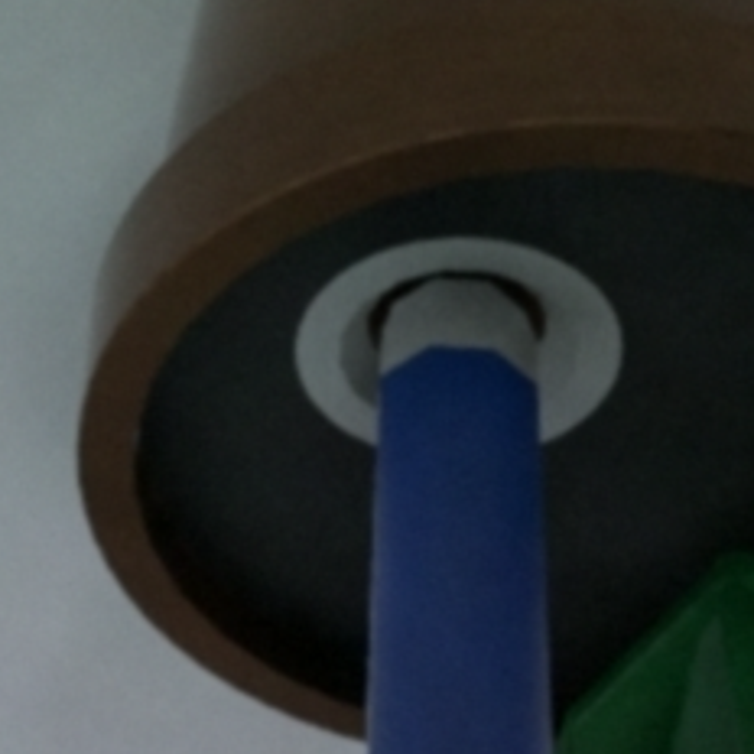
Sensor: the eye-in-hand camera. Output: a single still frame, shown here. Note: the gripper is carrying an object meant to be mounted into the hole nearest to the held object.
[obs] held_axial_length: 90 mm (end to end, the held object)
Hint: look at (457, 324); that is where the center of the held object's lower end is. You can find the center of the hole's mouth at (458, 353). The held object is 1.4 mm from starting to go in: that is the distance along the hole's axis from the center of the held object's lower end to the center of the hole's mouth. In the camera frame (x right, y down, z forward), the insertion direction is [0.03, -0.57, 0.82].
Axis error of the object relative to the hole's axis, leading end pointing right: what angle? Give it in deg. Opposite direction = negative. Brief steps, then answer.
Leading end at (457, 324)
30 mm back along its center line: (457, 706)
If it were straight, that would be at (480, 725)
The difference has a component of 21.6 px left
At about 17.65 px/mm, that's 21.6 / 17.65 = 1.2 mm
Its rear end leans asin(1.2 / 30) = 2° that way, so its leading end points right
Final answer: 2
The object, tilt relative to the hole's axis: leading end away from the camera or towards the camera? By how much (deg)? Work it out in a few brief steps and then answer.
Leading end at (457, 324)
30 mm back along its center line: (457, 706)
If it were straight, that would be at (480, 725)
The difference has a component of 18.5 px towards the camera
At about 10.61 px/mm, that's 18.5 / 10.61 = 1.7 mm
Its rear end leans asin(1.7 / 30) = 3° that way, so its leading end points away from the camera
Final answer: 3° away
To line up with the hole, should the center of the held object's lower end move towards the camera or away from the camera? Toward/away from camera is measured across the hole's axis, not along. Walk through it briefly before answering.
Leading end at (457, 324), hole at (458, 353)
Gap along the axis ≈ 1.4 mm
Pushed straight in, it lands at (456, 308)
Its miss has a component of 44.5 px towards the camera
Scale that way ≈ 10.21 px/mm
Offset = 44.5 / 10.21 = 4.4 mm
Final answer: Away
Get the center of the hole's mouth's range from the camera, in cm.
18.3 cm
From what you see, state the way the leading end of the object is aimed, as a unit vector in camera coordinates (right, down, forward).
[0.07, -0.53, 0.85]
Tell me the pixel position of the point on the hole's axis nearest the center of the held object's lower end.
(459, 369)
